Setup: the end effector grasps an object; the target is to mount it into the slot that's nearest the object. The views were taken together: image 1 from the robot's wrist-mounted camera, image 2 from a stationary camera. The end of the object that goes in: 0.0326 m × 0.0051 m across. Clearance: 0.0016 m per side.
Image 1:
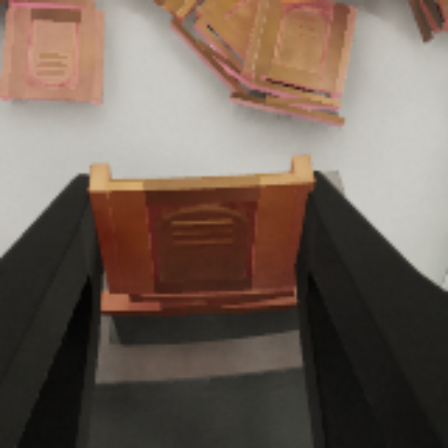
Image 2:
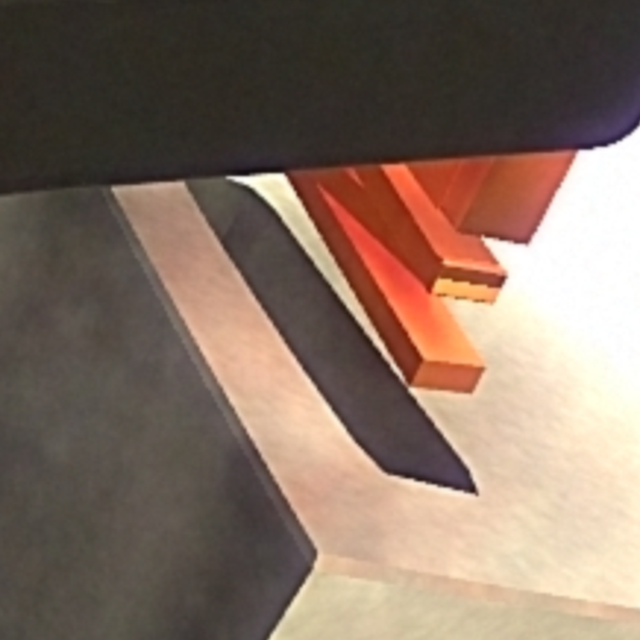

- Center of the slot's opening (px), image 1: [216, 321]
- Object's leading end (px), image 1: [202, 304]
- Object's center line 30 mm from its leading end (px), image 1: [201, 201]
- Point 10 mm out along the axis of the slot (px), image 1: [210, 286]
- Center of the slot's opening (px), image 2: [304, 305]
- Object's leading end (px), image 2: [336, 221]
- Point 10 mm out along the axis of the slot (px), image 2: [386, 166]
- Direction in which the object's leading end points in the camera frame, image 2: [-0.43, 0.82, 0.37]
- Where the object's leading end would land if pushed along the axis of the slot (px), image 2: [295, 290]
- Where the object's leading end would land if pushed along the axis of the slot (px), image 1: [205, 321]
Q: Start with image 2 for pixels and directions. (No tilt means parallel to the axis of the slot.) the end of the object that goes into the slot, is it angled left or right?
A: right
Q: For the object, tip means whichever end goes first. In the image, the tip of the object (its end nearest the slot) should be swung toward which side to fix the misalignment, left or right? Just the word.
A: left
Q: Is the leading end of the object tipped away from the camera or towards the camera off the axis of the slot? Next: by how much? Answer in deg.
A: Away, 10°
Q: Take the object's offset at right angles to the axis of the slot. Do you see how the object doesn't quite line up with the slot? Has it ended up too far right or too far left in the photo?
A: It's ended up too far left.
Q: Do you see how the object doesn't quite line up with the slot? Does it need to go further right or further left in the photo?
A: It needs to go further right.
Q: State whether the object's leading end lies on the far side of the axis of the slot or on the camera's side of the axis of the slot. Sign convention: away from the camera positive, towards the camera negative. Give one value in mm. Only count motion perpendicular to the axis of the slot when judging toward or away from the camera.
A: 1
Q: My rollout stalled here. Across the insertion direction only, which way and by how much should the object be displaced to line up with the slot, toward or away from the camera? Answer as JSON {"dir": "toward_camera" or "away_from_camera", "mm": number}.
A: {"dir": "toward_camera", "mm": 1}
